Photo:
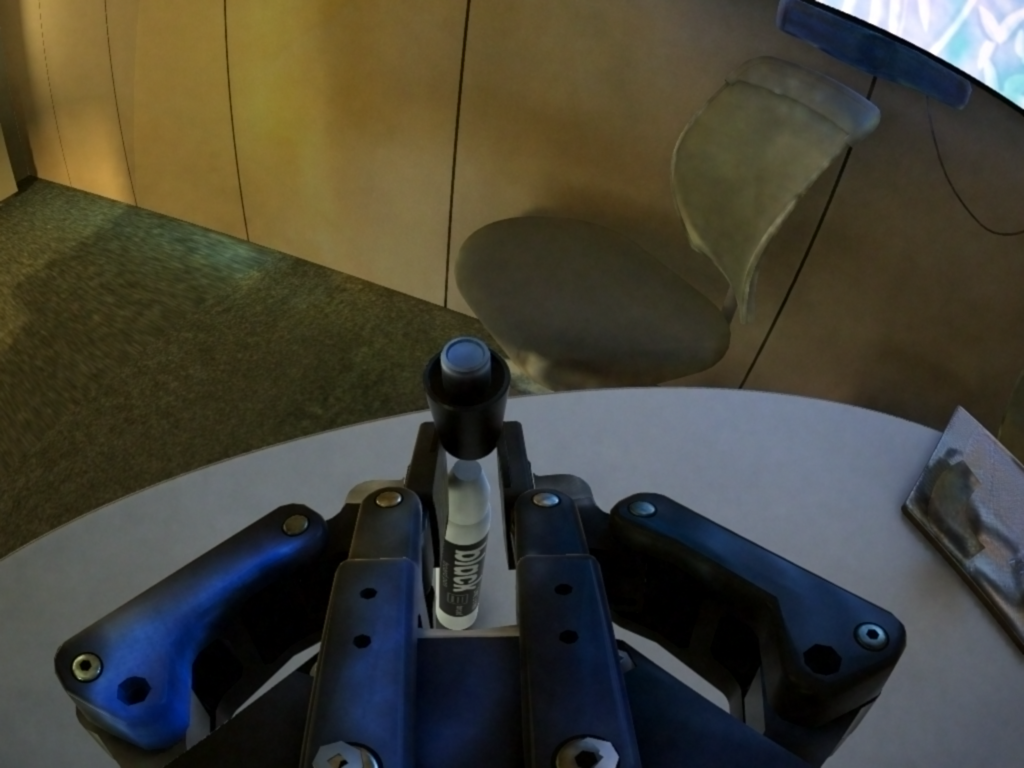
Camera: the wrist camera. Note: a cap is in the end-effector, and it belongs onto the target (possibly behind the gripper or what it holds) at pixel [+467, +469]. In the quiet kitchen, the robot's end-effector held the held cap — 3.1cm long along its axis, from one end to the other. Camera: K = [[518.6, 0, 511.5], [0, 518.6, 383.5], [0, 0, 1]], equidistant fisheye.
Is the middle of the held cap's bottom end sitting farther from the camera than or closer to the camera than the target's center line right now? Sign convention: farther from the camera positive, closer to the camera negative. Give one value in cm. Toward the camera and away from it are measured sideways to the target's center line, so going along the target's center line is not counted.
-0.20
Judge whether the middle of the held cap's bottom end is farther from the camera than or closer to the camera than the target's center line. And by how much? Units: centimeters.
0.20 cm closer
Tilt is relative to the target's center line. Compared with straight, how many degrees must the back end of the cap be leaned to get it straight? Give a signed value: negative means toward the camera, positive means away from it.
+8°
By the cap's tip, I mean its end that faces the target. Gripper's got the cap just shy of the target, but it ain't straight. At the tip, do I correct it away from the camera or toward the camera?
Toward
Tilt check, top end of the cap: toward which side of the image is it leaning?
Left
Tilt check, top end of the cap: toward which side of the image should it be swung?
Right
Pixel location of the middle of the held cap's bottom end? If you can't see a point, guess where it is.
(469, 435)
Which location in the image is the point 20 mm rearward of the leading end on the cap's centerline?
(467, 385)
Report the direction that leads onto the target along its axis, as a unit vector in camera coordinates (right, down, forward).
[-0.12, 0.72, 0.68]
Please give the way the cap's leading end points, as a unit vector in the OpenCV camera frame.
[-0.03, 0.63, 0.78]
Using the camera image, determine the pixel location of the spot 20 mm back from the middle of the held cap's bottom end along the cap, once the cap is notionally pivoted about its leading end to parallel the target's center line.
(475, 377)
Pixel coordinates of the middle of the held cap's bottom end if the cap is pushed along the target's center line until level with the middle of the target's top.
(466, 475)
